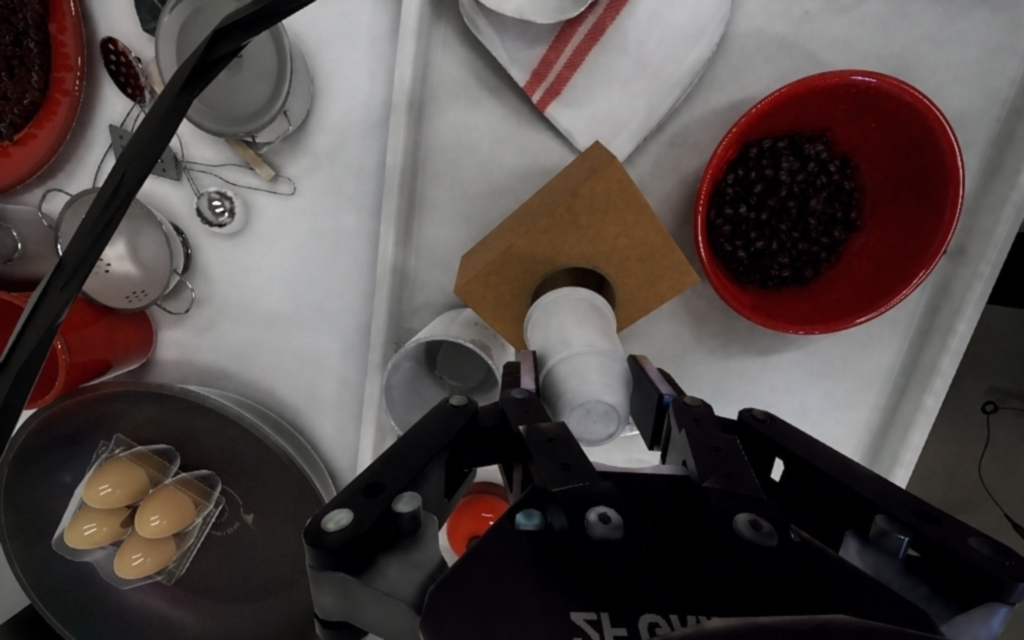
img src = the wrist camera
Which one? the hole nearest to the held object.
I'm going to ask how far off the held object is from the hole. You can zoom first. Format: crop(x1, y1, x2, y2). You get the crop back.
crop(420, 210, 710, 500)
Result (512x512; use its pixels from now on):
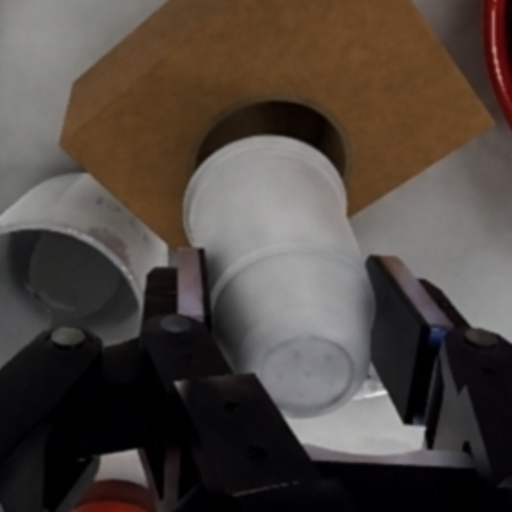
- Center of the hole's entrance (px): [269, 169]
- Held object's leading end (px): [263, 209]
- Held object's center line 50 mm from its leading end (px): [288, 310]
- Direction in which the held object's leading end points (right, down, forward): [0.02, -0.44, 0.90]
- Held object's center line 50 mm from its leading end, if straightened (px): [291, 331]
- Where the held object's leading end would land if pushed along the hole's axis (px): [252, 159]
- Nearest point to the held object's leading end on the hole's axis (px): [283, 219]
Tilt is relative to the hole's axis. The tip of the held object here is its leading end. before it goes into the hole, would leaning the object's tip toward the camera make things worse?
no
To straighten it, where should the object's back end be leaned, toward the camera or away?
It should be leaned away from the camera.
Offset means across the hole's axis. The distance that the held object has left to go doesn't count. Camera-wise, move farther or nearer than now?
Farther
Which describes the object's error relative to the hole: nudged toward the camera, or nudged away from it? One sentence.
It's nudged toward the camera.
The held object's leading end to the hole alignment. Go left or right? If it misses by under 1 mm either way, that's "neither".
Right
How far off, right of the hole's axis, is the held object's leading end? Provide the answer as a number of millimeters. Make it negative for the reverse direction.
-4.7
